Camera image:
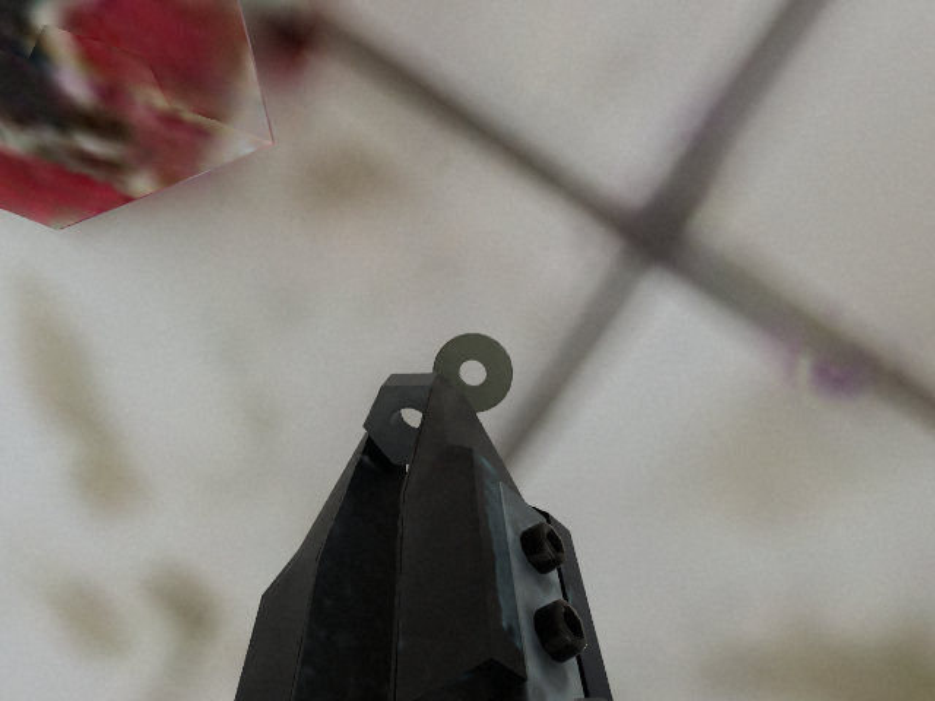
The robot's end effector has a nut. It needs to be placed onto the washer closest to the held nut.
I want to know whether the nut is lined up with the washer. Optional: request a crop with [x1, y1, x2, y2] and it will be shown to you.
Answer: [280, 280, 560, 560]
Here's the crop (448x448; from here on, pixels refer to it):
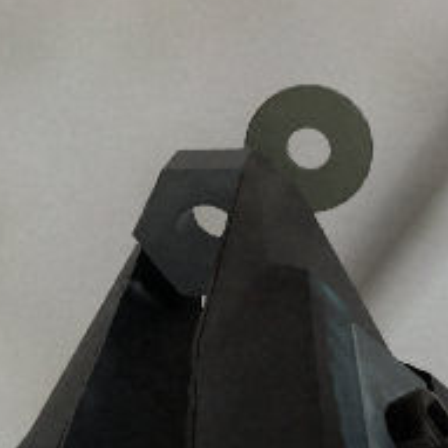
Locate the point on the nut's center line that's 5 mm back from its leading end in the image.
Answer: [213, 226]
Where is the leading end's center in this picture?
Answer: [223, 208]
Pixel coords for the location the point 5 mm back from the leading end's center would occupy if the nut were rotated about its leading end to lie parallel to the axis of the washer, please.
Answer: [214, 219]
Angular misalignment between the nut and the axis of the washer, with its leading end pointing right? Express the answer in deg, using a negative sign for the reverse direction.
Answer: 2
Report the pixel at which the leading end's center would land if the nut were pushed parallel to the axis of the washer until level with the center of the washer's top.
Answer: [238, 189]
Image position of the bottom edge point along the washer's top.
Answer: [307, 214]
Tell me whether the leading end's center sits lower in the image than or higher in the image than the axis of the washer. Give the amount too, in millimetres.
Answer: Lower, 5.1 mm
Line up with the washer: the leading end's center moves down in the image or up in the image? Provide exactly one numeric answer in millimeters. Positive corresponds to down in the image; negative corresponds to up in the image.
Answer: -5.1
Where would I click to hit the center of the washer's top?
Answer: [307, 150]
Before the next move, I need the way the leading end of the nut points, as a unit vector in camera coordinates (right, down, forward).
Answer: [0.16, -0.30, 0.94]
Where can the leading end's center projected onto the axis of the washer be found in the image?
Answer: [298, 166]
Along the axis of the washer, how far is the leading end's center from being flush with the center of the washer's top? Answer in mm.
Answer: Can't tell exactly from nearly end-on: roughly 0 to 13 mm. A look from the side would settle it.
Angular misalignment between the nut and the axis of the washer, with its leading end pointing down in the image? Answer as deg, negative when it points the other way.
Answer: -9
